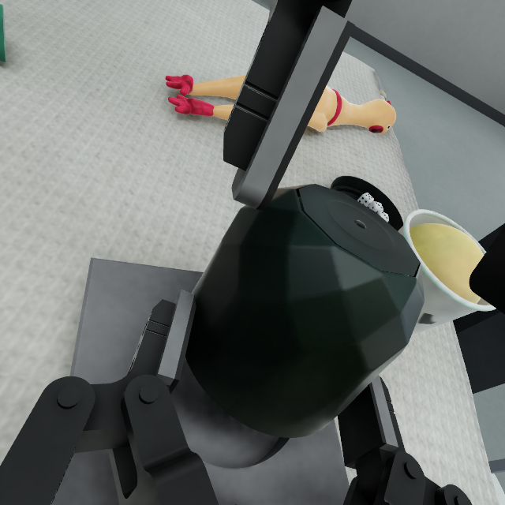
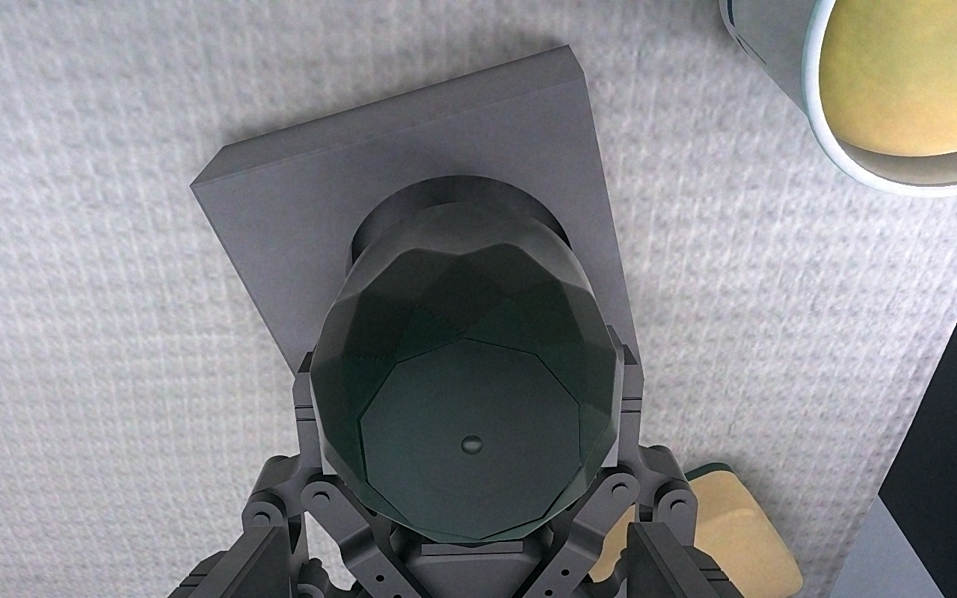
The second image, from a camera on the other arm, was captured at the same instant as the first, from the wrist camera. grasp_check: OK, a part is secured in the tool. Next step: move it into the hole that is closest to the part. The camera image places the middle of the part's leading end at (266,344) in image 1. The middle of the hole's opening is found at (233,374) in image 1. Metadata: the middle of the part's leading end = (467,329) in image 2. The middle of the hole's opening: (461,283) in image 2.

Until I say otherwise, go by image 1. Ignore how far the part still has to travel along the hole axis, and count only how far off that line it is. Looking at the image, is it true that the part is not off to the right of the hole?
No
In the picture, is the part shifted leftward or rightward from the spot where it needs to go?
It's shifted rightward.
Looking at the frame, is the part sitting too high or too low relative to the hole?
Too high
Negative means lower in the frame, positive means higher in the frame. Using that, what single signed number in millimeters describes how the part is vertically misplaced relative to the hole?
+2.8 mm
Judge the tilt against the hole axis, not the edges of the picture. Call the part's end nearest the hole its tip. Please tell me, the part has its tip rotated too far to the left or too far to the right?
Too far to the left.
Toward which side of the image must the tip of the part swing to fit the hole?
Right
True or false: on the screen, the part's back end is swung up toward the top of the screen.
True
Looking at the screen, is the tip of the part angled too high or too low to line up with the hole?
Too low
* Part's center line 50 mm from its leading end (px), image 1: (331,259)
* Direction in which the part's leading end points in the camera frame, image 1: [-0.43, 0.73, 0.53]
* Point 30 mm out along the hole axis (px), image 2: (460,334)
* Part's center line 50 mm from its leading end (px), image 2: (469,407)
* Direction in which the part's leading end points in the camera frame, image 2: [-0.02, -0.31, 0.95]
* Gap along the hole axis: 31.7 mm
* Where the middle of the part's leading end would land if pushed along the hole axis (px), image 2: (467,274)
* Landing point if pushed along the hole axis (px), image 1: (238,369)
